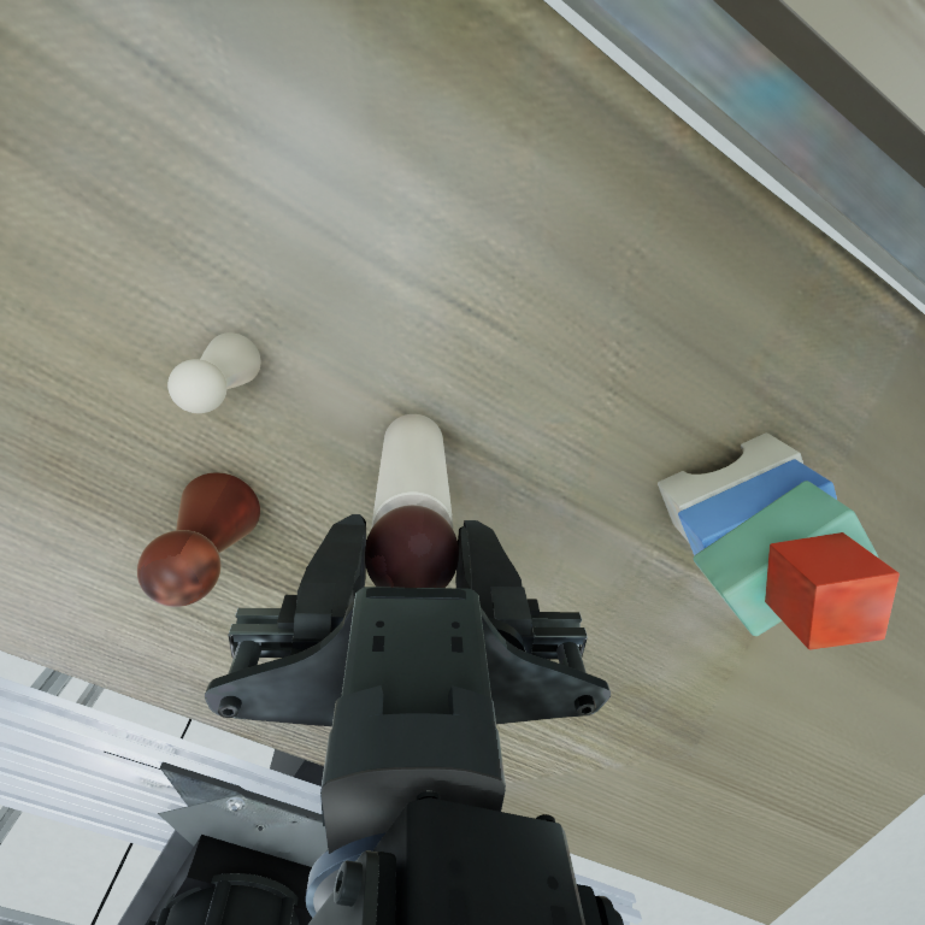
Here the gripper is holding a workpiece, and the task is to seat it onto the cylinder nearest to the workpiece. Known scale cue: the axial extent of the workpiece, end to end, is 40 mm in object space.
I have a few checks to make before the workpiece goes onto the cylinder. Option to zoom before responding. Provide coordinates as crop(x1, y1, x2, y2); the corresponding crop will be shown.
crop(340, 450, 490, 600)
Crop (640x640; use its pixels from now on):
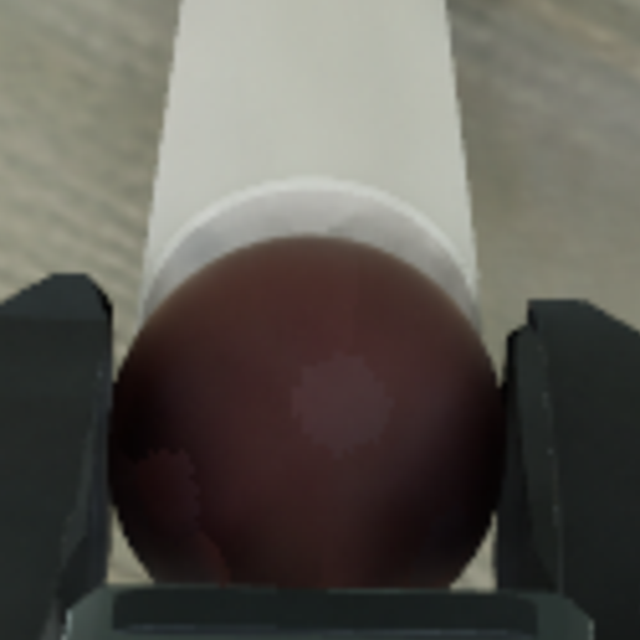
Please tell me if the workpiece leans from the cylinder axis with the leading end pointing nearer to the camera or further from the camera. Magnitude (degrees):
Further, 1°
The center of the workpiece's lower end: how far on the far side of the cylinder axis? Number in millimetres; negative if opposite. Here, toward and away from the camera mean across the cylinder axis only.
+3
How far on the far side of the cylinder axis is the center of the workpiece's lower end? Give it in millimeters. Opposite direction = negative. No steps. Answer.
+3
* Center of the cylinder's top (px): (309, 345)
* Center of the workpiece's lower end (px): (308, 384)
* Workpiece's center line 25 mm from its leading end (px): (306, 548)
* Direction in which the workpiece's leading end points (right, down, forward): [-0.07, -0.37, 0.93]
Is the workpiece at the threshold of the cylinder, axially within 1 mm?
Yes
